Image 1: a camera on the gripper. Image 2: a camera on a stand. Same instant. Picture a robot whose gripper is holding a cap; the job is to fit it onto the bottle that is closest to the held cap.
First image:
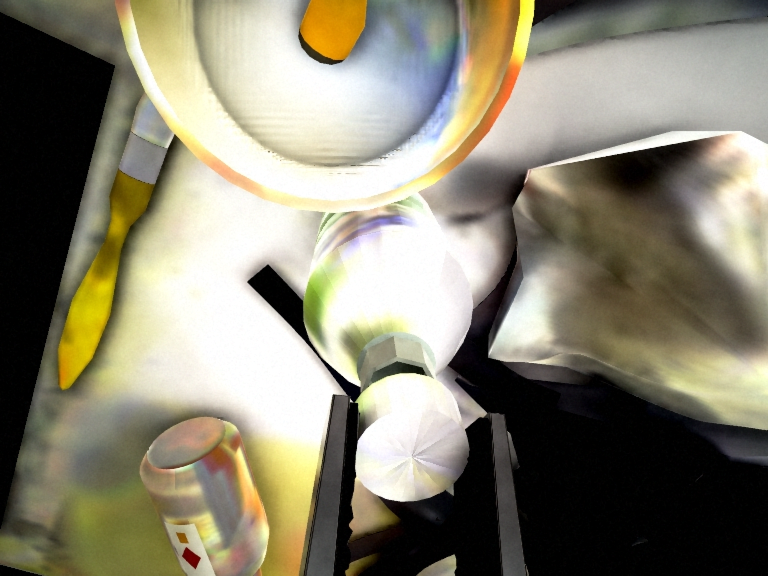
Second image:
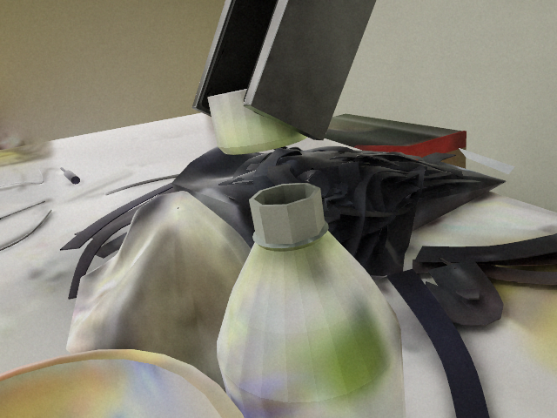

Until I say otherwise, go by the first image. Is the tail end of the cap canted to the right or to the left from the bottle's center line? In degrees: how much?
3° right

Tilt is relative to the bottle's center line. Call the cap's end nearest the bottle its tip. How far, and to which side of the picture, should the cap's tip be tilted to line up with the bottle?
3° to the right

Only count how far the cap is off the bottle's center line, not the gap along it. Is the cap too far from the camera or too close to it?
Too close to the camera, by 4.5 mm.

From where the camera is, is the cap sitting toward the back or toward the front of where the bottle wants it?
front
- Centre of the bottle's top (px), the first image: (399,390)
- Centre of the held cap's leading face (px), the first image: (403,414)
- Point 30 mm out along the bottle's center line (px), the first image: (408,459)
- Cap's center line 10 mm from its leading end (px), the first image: (408,439)
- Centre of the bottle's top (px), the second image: (284,193)
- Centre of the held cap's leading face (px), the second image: (265,143)
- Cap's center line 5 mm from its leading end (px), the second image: (262,126)
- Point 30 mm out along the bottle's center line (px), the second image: (269,99)
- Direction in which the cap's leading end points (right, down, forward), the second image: [0.18, 0.93, 0.32]
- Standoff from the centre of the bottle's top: 17.8 mm
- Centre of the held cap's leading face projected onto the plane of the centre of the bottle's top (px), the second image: (275,198)
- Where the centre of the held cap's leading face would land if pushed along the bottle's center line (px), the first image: (398,377)
